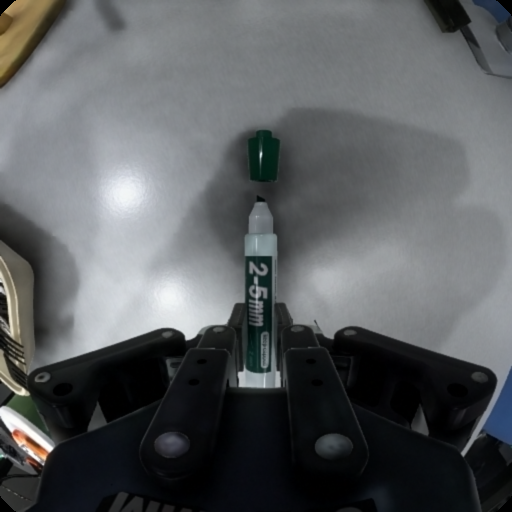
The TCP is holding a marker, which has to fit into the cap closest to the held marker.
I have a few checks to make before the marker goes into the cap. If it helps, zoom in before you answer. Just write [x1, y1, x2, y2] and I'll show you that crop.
[210, 150, 310, 250]
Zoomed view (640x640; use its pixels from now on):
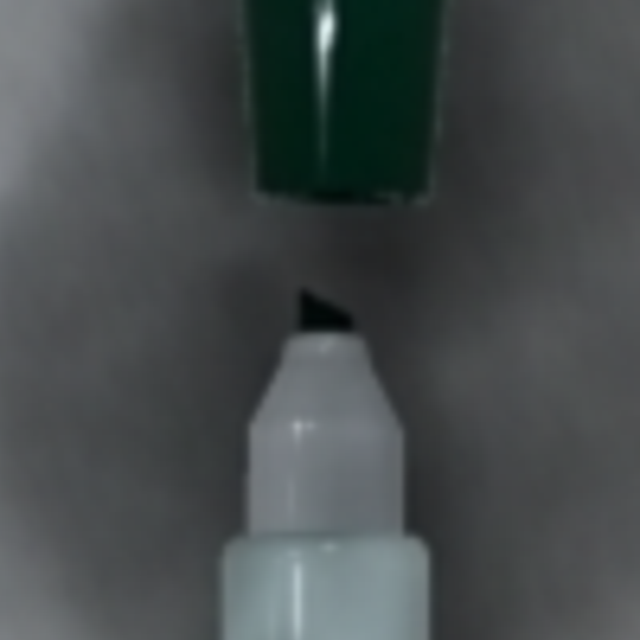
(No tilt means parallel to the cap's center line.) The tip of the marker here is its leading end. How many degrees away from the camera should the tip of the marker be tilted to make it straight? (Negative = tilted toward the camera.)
-14°
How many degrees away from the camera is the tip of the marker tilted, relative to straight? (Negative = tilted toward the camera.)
14°
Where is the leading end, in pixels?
(315, 289)
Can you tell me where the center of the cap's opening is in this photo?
(342, 198)
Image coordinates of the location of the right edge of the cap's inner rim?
(421, 199)
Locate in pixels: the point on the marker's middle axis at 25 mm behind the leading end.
(315, 578)
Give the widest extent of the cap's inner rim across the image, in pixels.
157 px
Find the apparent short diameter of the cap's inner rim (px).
8 px
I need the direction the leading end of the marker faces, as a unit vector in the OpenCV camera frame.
[0.00, -1.00, -0.01]
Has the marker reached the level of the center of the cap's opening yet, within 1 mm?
no
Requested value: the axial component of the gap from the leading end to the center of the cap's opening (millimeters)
8 mm
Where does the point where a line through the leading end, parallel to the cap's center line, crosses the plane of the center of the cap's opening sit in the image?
(315, 198)
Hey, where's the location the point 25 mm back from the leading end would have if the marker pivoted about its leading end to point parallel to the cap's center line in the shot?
(313, 573)
